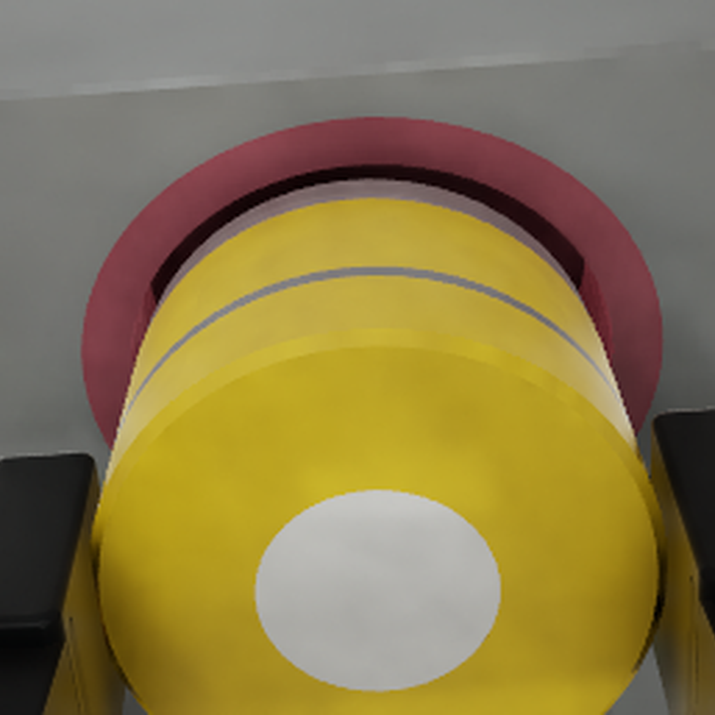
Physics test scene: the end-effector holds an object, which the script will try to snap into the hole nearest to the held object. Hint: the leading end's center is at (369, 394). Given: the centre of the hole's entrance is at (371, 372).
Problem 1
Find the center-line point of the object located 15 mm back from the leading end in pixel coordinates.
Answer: (373, 494)

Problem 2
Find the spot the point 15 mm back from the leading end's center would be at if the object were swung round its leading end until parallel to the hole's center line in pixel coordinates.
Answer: (375, 524)

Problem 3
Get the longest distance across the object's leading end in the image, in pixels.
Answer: 460

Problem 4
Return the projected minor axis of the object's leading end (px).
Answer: 402

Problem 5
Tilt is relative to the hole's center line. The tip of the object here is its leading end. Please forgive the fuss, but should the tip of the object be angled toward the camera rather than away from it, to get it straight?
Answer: Yes

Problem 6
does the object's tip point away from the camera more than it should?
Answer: yes

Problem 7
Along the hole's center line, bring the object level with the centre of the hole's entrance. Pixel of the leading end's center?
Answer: (366, 340)

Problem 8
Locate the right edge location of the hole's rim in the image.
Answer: (613, 360)

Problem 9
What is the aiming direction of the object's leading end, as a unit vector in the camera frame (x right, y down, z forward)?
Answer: [0.01, -0.44, 0.90]

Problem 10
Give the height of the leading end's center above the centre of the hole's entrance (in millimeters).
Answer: 7.3

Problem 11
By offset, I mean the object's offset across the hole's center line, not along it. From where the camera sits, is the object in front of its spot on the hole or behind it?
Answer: in front

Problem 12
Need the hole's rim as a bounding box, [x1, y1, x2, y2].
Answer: [131, 166, 613, 541]
